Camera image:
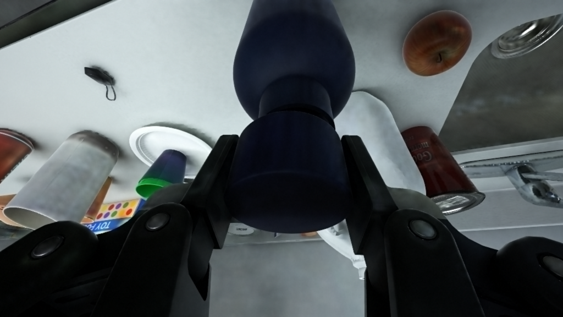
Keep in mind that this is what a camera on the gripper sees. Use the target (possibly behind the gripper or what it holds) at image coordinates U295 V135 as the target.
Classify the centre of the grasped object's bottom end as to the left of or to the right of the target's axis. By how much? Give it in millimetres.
3.2 mm left
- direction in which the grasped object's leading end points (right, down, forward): [0.04, -0.75, 0.66]
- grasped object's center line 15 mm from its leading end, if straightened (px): (289, 183)
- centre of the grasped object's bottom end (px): (288, 152)
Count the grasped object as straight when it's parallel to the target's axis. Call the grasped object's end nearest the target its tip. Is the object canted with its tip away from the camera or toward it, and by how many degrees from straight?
Tip away from the camera, 4°
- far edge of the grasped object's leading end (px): (290, 181)
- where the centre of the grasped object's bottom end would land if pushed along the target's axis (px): (288, 130)
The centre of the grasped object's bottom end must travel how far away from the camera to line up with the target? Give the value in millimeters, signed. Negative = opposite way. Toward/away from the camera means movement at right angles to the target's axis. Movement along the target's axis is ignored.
3.5
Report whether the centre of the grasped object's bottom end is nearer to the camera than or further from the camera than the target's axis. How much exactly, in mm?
3.5 mm nearer
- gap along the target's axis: 12.9 mm
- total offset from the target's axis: 4.8 mm
